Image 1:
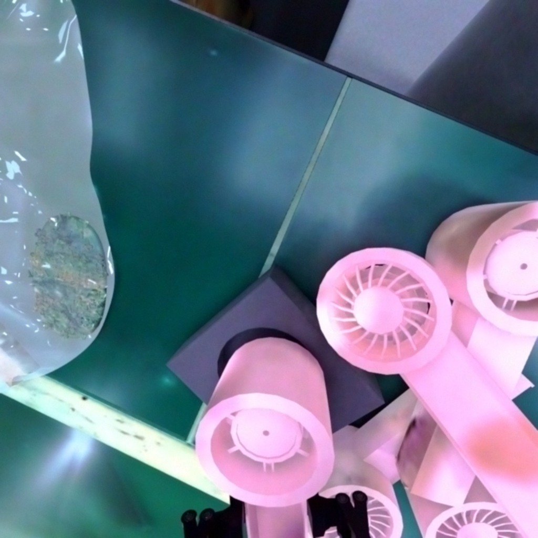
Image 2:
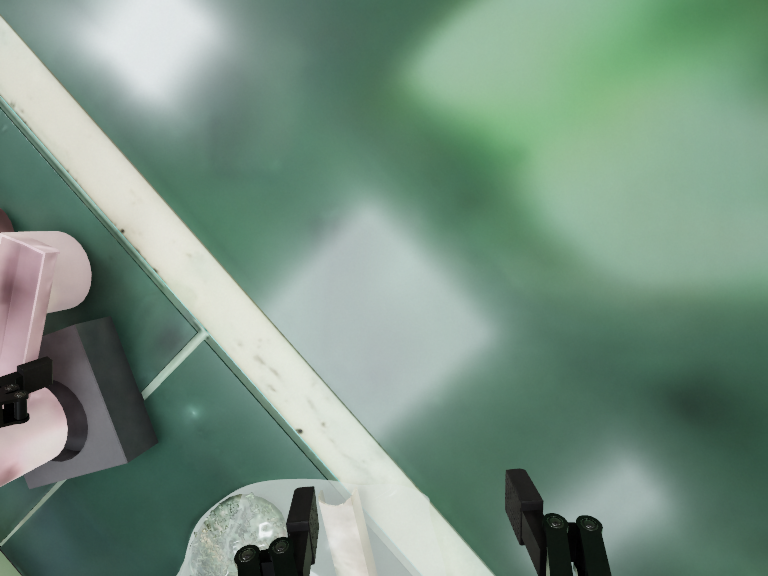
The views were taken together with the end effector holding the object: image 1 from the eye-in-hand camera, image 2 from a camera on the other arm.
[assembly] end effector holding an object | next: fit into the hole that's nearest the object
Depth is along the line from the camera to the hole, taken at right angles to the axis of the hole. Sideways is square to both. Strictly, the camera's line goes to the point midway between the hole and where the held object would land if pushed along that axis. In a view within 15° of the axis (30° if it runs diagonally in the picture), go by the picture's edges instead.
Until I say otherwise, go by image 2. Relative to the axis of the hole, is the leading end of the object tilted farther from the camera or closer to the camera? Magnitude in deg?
1.4° closer
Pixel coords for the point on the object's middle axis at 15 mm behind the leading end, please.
[11, 430]
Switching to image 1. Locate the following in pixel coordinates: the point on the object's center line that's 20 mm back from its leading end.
[270, 407]
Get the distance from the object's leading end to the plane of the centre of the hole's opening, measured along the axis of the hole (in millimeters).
8.4
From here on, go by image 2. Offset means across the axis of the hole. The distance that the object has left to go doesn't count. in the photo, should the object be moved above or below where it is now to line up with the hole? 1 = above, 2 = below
2
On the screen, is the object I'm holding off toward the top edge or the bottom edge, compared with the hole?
top
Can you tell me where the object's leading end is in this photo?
[33, 421]
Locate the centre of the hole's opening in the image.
[51, 420]
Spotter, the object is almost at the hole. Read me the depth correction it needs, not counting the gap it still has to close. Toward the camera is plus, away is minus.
+4.1 mm
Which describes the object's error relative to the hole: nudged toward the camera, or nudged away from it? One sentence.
It's nudged away from the camera.
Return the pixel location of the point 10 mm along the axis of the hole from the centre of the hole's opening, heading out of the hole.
[38, 426]
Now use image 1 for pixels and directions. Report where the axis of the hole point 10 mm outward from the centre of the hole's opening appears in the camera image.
[263, 383]
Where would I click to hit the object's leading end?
[273, 383]
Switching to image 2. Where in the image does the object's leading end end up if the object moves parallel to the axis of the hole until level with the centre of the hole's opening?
[44, 416]
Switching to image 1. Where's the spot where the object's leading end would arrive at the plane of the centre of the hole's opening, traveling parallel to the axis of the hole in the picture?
[275, 374]
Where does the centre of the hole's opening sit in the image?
[265, 373]
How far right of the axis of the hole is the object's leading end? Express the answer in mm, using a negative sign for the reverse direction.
6.0
